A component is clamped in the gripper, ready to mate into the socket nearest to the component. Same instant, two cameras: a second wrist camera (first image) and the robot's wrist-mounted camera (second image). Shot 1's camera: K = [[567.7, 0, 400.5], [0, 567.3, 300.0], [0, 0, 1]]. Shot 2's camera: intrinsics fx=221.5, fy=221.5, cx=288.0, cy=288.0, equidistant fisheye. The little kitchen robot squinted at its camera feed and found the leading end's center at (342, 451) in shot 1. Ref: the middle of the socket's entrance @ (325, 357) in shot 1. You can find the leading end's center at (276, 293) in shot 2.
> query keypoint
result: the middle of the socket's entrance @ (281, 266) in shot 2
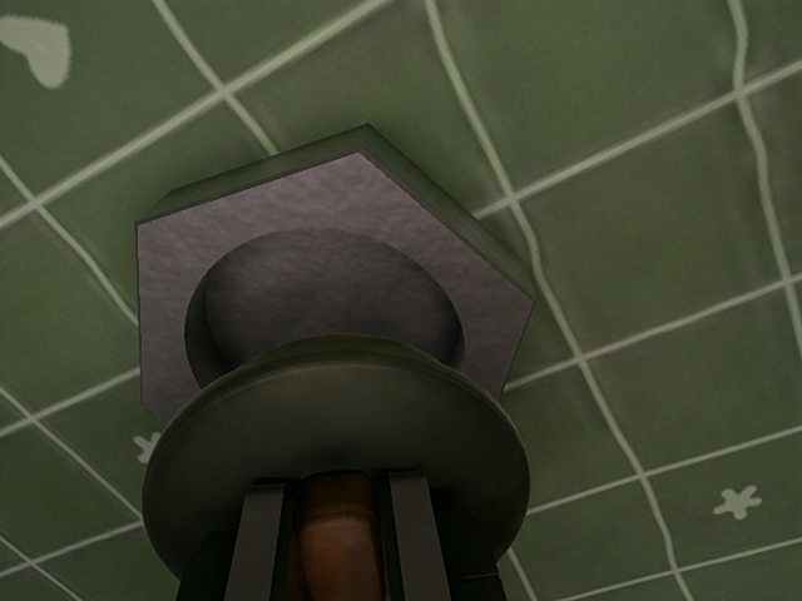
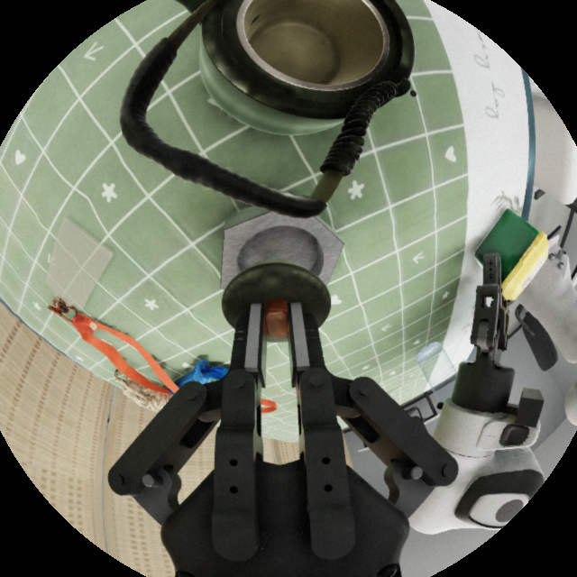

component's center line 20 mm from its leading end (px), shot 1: (343, 550)
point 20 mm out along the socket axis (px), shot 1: (309, 420)
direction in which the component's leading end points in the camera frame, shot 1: [-0.10, -0.49, 0.87]
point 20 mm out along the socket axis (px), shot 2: (286, 285)
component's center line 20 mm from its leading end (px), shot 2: (276, 320)
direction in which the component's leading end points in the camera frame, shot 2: [-0.05, -0.67, 0.75]
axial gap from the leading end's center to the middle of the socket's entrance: 27.0 mm
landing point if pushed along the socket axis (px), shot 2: (270, 266)
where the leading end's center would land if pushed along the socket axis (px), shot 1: (357, 360)

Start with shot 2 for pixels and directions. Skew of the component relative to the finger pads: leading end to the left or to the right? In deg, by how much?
0°

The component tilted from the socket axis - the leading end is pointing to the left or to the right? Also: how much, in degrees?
right, 7°

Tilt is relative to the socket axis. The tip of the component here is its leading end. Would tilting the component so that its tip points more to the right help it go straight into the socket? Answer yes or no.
no

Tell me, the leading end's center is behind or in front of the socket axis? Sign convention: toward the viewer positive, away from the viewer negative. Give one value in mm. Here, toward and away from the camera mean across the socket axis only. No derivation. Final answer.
1.8

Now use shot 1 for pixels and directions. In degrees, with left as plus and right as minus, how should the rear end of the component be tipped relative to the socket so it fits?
+7°

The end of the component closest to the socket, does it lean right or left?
It leans left.
